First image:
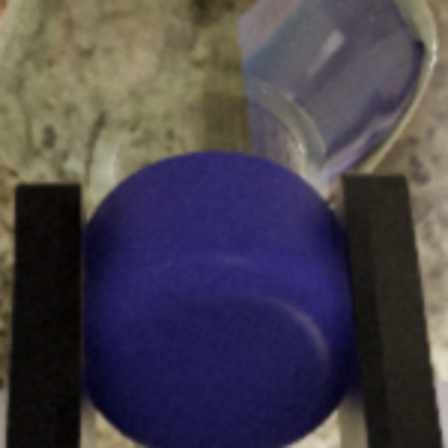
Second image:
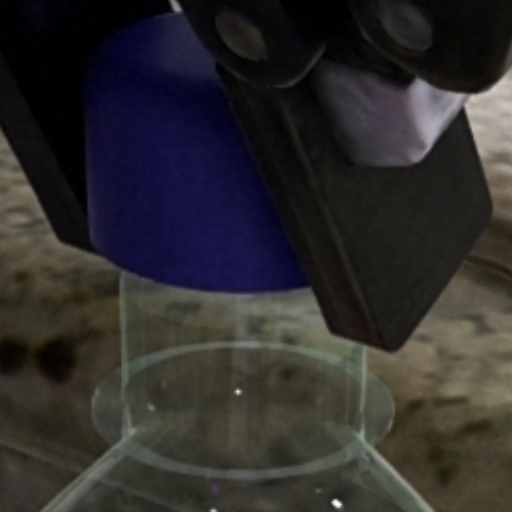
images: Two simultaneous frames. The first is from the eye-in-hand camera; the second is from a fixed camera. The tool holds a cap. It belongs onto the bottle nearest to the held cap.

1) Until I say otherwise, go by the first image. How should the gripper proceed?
Swing the cap's rear end 3 deg to the near side, pivoting on its leading end. Then slide it straight on.
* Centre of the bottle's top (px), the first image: (211, 240)
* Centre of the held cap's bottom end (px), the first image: (211, 262)
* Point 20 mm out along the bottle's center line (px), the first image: (216, 338)
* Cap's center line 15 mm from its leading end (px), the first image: (216, 344)
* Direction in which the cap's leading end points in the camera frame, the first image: [0.01, -0.53, 0.85]
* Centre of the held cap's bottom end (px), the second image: (246, 231)
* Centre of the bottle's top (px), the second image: (245, 281)
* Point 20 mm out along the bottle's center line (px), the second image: (246, 95)
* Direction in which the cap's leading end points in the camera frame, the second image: [-0.07, 0.87, 0.48]
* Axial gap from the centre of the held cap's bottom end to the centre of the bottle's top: 5.4 mm
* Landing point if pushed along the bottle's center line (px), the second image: (246, 280)
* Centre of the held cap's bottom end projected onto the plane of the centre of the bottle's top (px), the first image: (210, 238)
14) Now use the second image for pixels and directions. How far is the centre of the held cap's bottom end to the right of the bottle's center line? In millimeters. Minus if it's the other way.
0.1
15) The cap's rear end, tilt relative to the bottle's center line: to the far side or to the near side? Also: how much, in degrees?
3 deg to the near side
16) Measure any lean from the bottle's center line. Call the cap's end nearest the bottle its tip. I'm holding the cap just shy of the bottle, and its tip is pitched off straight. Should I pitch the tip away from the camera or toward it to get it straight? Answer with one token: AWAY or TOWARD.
TOWARD
